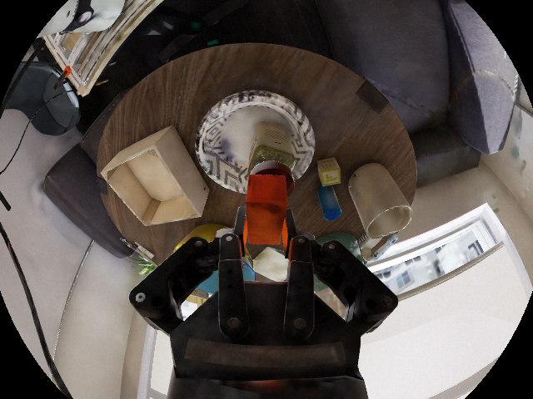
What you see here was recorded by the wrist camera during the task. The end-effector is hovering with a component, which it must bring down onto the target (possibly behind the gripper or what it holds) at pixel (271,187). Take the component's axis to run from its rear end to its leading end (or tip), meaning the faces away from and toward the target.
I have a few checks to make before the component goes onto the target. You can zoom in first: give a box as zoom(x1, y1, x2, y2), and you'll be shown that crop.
zoom(210, 130, 310, 230)
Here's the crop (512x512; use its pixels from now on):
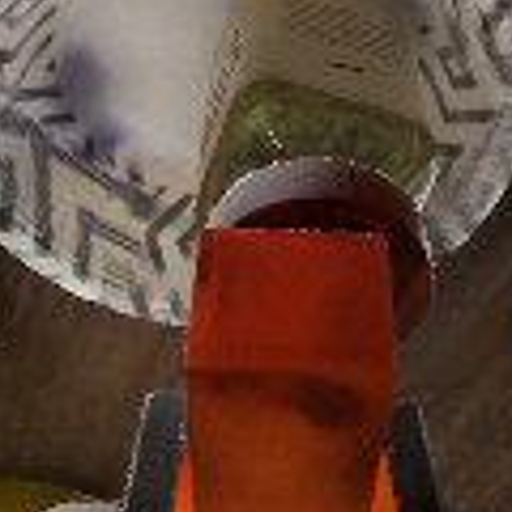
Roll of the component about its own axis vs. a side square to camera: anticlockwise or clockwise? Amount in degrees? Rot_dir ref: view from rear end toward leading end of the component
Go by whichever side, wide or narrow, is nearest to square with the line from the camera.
1 degree clockwise
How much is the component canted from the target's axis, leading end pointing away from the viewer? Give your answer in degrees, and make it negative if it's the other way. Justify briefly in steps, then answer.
If it were straight, the component would be seen about 44° from end-on
It's seen about 49° from end-on
Its rear end leans 49 - 44 = 5° away from the viewer, so its leading end points toward the viewer
Final answer: -5
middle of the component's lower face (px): [286, 355]
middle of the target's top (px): [316, 292]
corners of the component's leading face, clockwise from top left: [199, 223], [387, 230], [353, 456], [208, 451]
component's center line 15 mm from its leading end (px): [284, 424]
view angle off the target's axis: 40 degrees
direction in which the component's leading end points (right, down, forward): [0.01, -0.75, 0.66]
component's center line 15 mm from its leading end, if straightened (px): [286, 419]
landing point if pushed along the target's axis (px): [287, 292]
